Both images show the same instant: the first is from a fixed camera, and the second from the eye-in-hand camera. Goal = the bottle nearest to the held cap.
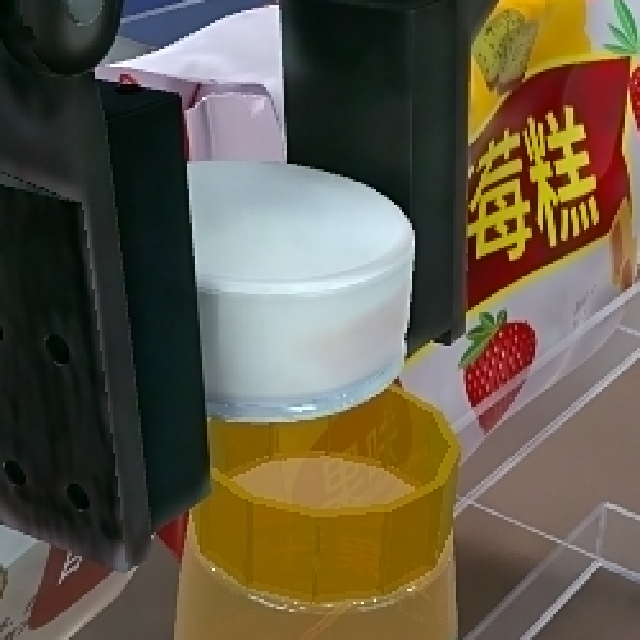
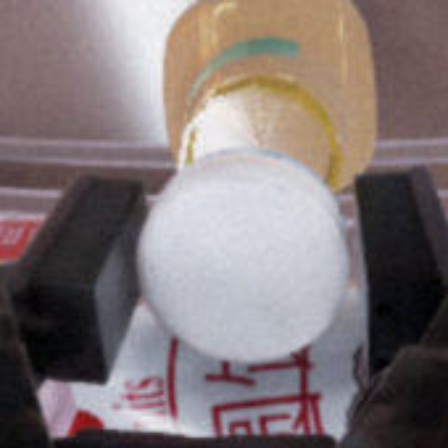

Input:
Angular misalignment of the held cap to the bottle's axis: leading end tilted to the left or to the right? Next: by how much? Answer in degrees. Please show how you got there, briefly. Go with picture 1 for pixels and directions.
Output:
Leading end at [249, 342]
10 mm back along its center line: [252, 269]
If it were straight, that would be at [251, 269]
The difference has a component of 1.6 px to the right
At about 8.31 px/mm, that's 1.6 / 8.31 = 0.2 mm
Its back end leans asin(0.2 / 10) = 1° that way, so its leading end points to the left
Answer: Left, 1°
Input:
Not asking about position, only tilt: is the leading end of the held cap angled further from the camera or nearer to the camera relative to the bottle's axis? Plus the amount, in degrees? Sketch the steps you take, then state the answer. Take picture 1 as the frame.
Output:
If it were straight, the held cap would be seen about 62° from end-on
It's seen about 62° from end-on
Its back end leans 62 - 62 = 0°
Answer: 0°
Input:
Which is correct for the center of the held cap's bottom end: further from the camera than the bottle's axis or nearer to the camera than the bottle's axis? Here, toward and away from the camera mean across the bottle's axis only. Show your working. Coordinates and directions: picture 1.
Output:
Picture 1: leading end at [249, 342], bottle at [325, 438]
Picture 2: leading end at [248, 240], bottle at [259, 164]
Let g be the gap along the axis, d the offset away from picture 1's camera, and s the offset to the right in picture 1
s ≈ -9.8 mm
In picture 1 it looks 11.4 mm out along the axis: 0.85 g + 0.53 d + 0.02 s = 11.4
In picture 2 it looks 0.3 mm across the axis (right is positive): -0.69 d - 0.73 s = 0.3
Solving: g = 7.4 mm, d = 9.9 mm
Answer: Further
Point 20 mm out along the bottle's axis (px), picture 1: [333, 291]
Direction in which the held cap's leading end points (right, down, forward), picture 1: [-0.09, 0.83, 0.56]
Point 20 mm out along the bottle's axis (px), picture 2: [254, 195]
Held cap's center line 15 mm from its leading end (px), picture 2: [242, 269]
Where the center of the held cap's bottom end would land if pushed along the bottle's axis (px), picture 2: [250, 228]
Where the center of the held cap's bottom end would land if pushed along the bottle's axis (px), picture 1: [249, 394]
